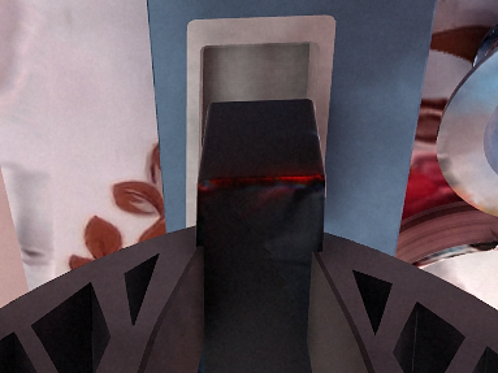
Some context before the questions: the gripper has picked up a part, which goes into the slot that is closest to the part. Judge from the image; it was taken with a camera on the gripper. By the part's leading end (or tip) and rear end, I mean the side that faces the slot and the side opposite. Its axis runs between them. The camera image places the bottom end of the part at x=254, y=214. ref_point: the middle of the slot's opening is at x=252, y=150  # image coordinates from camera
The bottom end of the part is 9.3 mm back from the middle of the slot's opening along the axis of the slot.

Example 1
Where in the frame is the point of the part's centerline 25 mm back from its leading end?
x=254, y=310
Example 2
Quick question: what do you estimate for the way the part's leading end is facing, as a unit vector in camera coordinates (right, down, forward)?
[0.00, -0.35, 0.93]
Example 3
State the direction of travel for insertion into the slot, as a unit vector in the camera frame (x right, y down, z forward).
[-0.01, -0.58, 0.81]
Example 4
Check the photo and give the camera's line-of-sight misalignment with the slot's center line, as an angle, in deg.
42°
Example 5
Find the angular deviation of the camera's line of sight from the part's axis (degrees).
32°
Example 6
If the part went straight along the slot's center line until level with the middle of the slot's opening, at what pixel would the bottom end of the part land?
x=254, y=175
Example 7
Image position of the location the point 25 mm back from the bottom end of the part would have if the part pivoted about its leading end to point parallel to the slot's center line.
x=256, y=343
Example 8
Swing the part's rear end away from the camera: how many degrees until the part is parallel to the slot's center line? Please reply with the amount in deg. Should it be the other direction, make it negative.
15
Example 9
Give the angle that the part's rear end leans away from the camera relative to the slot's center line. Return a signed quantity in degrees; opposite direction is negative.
-15
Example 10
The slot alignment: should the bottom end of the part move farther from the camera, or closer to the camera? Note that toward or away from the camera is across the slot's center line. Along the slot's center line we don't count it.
Closer
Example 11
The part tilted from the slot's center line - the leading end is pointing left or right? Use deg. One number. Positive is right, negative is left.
0
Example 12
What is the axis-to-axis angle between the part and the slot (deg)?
15°
